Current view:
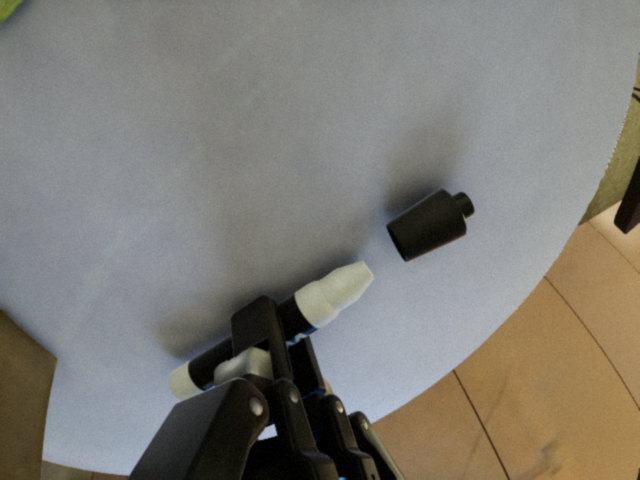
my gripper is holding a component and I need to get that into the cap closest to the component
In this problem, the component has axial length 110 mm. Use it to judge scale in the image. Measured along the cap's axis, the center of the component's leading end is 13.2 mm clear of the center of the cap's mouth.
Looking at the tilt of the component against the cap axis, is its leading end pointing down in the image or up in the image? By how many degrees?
Up, 7.1 deg
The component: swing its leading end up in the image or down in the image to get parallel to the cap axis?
Down
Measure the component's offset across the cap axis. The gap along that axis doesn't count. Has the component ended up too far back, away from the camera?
Yes
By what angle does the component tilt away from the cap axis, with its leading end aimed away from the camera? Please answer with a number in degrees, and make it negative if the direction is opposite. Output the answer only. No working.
-2.6
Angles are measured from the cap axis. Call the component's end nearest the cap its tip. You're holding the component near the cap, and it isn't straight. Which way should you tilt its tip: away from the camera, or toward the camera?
away
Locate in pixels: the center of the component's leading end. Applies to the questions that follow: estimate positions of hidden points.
(368, 269)
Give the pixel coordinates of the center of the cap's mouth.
(396, 242)
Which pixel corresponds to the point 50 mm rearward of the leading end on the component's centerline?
(267, 335)
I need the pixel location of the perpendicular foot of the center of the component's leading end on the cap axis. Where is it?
(363, 260)
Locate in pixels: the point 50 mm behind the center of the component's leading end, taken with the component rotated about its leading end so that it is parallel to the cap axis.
(257, 324)
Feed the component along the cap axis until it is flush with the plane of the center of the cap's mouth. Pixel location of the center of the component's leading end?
(399, 253)
